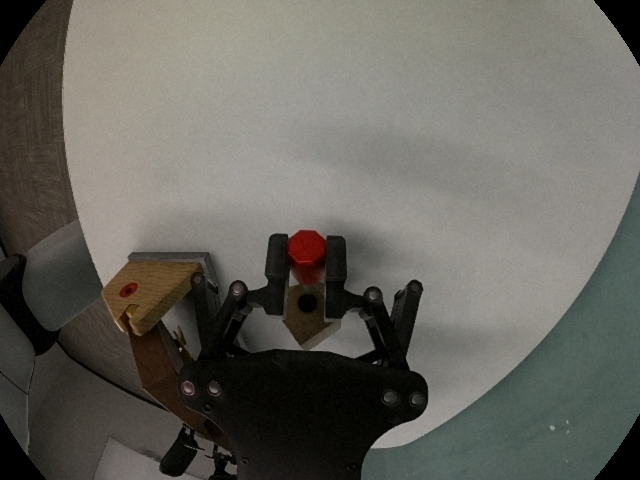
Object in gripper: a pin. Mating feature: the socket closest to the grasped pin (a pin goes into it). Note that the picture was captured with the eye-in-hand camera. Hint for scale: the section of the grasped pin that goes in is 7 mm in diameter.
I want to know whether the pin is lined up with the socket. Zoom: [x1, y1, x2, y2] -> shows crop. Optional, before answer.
[270, 230, 370, 330]
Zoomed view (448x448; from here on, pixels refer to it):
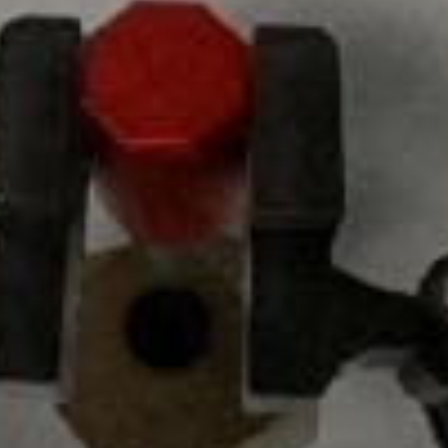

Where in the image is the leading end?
[174, 251]

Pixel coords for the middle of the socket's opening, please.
[167, 327]

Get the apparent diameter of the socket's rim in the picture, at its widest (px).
89 px

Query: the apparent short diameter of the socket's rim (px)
82 px

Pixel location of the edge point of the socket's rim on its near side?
[180, 367]

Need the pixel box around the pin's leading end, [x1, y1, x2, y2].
[149, 226, 200, 275]

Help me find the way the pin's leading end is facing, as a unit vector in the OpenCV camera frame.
[-0.02, 0.46, 0.89]

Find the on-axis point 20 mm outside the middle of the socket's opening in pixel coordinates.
[147, 272]

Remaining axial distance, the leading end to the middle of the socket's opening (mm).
5.6 mm

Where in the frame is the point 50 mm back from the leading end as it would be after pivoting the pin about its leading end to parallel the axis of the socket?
[115, 44]

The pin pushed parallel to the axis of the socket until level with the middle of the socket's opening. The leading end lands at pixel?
[179, 266]

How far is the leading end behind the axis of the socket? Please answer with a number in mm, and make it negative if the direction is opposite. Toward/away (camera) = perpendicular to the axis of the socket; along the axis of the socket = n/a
8.0

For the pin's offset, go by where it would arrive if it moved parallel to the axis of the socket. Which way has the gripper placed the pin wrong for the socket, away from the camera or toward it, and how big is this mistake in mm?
Away from the camera, 8.0 mm.

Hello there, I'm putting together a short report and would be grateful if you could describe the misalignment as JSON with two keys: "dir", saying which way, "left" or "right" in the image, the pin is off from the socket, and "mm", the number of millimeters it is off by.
{"dir": "right", "mm": 4.1}

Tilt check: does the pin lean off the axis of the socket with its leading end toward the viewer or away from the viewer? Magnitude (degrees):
away, 7.6 degrees

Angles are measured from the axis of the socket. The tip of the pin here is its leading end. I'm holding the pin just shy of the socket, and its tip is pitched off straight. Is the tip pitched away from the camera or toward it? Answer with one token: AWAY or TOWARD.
AWAY

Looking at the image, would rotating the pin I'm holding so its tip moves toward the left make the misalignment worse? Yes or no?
Yes

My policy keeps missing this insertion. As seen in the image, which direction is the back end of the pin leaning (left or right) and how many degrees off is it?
Right, 3.5 degrees
